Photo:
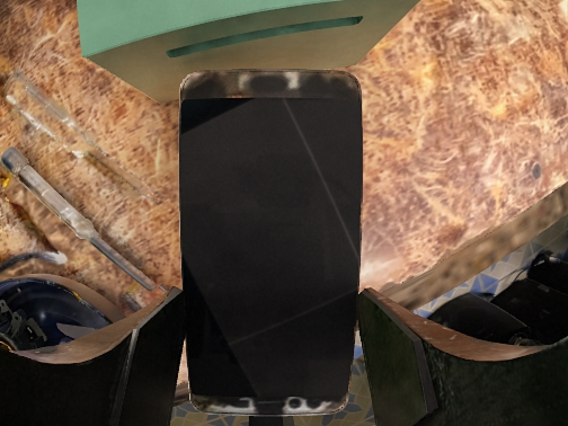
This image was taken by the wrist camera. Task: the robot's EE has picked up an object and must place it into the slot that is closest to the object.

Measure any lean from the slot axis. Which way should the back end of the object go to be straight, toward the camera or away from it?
Away from the camera, by 3°.

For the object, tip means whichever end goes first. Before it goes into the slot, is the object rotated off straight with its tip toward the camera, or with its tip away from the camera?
It's rotated with its tip away from the camera.

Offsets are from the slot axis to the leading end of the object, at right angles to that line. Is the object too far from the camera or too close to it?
Too far from the camera, by 15 mm.

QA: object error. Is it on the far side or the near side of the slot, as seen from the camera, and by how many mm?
Far side, 15 mm

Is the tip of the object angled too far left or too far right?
Too far right

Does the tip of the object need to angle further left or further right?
Further left

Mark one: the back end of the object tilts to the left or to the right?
left

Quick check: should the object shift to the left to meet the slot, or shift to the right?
It should shift to the right.

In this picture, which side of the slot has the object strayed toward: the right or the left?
It has strayed toward the left.
